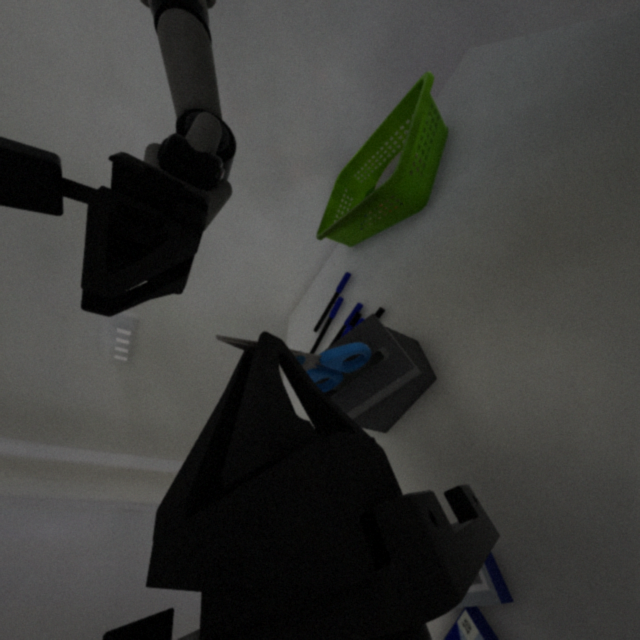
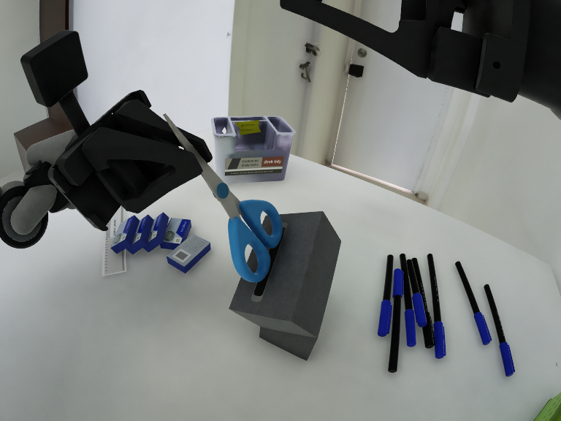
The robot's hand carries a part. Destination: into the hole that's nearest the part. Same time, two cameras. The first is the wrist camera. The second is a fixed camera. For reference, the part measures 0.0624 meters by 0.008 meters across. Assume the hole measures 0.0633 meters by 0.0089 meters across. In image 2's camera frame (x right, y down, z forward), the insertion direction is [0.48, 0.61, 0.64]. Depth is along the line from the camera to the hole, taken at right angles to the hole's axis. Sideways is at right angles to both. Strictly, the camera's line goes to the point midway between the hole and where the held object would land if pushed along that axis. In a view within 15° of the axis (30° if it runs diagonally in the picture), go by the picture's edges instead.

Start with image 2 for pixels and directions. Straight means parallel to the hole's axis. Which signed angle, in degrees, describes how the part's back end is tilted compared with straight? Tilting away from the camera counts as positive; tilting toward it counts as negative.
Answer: -2°
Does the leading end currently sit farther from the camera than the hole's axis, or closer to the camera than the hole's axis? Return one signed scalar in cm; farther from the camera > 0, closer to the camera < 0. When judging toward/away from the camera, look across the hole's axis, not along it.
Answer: -0.13
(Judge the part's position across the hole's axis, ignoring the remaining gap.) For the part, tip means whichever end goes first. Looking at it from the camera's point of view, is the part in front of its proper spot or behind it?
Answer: front
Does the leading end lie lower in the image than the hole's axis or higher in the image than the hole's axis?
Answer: higher
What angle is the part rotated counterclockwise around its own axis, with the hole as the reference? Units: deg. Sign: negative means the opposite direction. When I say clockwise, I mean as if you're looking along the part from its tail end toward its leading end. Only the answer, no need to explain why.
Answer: 0
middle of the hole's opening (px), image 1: [352, 374]
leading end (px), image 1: [347, 372]
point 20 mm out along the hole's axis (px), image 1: [344, 372]
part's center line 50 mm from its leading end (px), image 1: [316, 364]
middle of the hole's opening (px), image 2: [270, 259]
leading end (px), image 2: [271, 255]
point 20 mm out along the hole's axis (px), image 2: [256, 246]
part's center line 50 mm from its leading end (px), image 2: [239, 214]
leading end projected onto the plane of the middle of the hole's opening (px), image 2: [273, 257]
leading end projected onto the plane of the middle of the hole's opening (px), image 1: [349, 373]
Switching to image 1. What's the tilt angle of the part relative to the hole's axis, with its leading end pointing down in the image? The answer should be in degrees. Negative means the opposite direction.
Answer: 0
